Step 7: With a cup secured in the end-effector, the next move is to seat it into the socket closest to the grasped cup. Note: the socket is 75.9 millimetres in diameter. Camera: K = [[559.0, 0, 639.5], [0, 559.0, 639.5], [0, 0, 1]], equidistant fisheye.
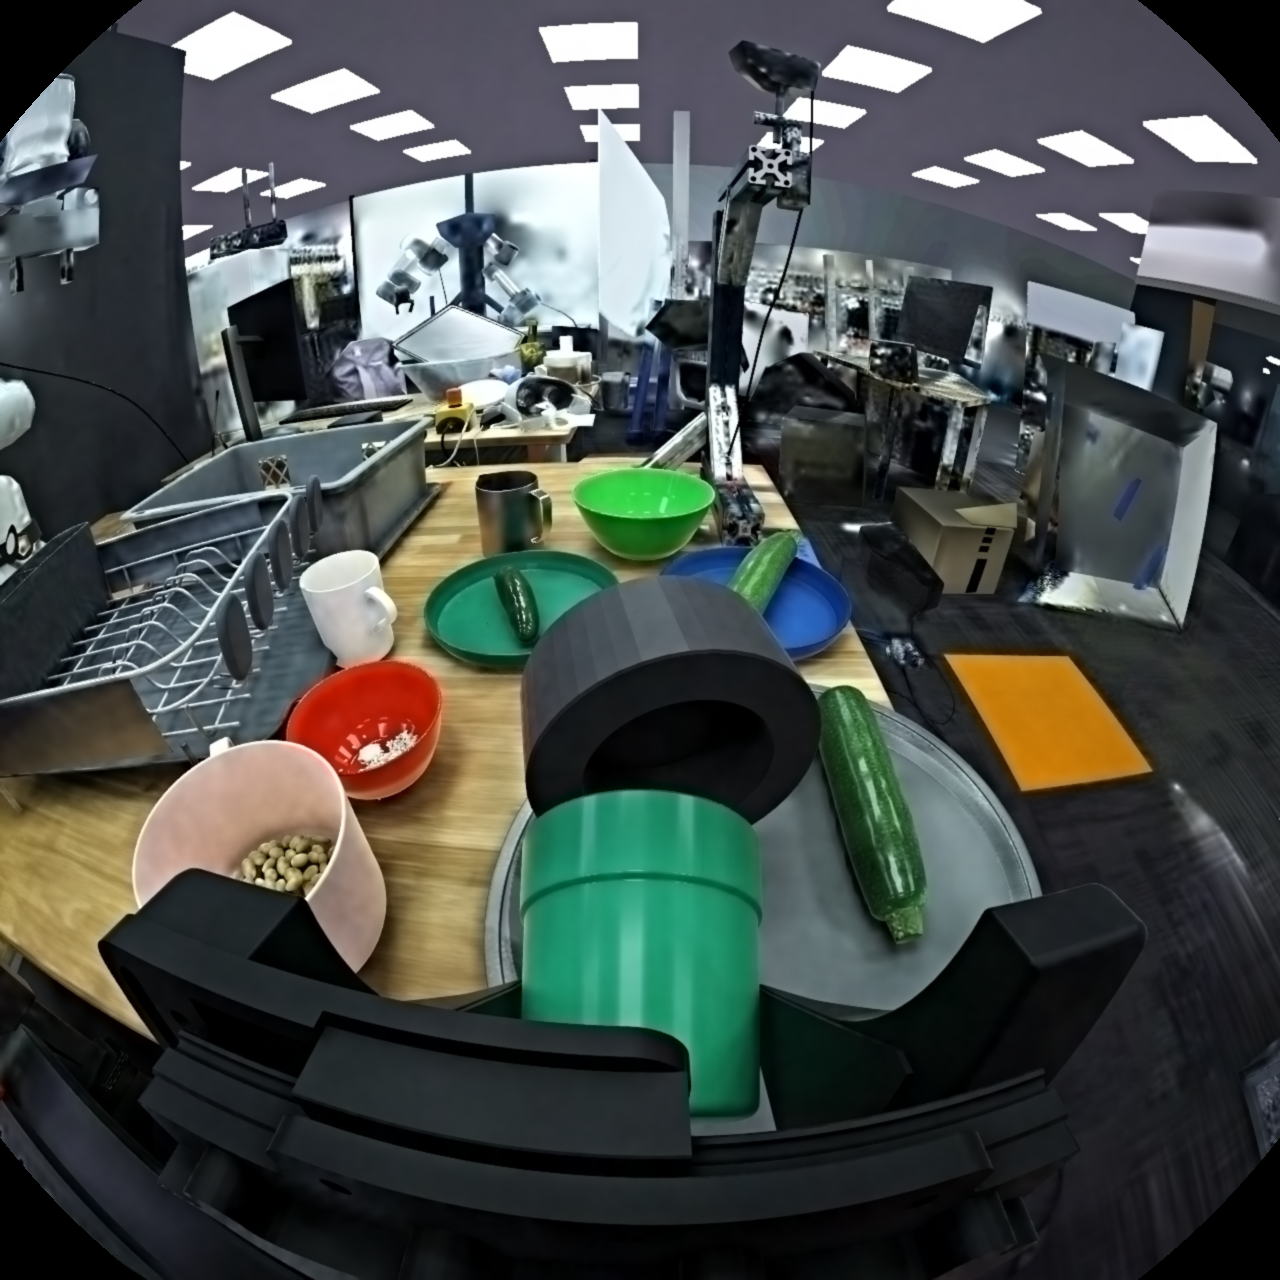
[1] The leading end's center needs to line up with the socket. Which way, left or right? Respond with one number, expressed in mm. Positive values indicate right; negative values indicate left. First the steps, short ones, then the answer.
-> Leading end at [641, 858], socket at [681, 774]
Gap along the axis ≈ 39.5 mm
Pushed straight in, it lands at [619, 768]
Its miss has a component of 57.1 px left
Scale that way ≈ 2.69 px/mm
Offset = 57.1 / 2.69 = 21.2 mm
Answer: 21.2

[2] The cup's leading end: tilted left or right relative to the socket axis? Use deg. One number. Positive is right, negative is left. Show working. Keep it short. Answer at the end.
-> Leading end at [641, 858]
50 mm back along its center line: [640, 1009]
If it were straight, that would be at [678, 1003]
The difference has a component of 38.1 px left
At about 3.7 px/mm, that's 38.1 / 3.7 = 10.3 mm
Its back end leans asin(10.3 / 50) = 12° that way, so its leading end points right
Answer: 12

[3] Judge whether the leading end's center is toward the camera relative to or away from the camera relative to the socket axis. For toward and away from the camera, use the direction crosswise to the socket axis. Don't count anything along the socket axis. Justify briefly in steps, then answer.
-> Leading end at [641, 858], socket at [681, 774]
Gap along the axis ≈ 39.5 mm
Pushed straight in, it lands at [619, 768]
Its miss has a component of 23.3 px toward the camera
Scale that way ≈ 1.7 px/mm
Offset = 23.3 / 1.7 = 13.7 mm
Answer: toward

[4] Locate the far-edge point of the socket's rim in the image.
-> [692, 827]

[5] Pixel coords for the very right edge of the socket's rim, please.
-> [774, 745]

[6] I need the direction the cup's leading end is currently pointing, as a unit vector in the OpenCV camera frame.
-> [0.01, -0.61, 0.80]

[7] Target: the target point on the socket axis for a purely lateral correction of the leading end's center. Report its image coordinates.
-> [709, 860]
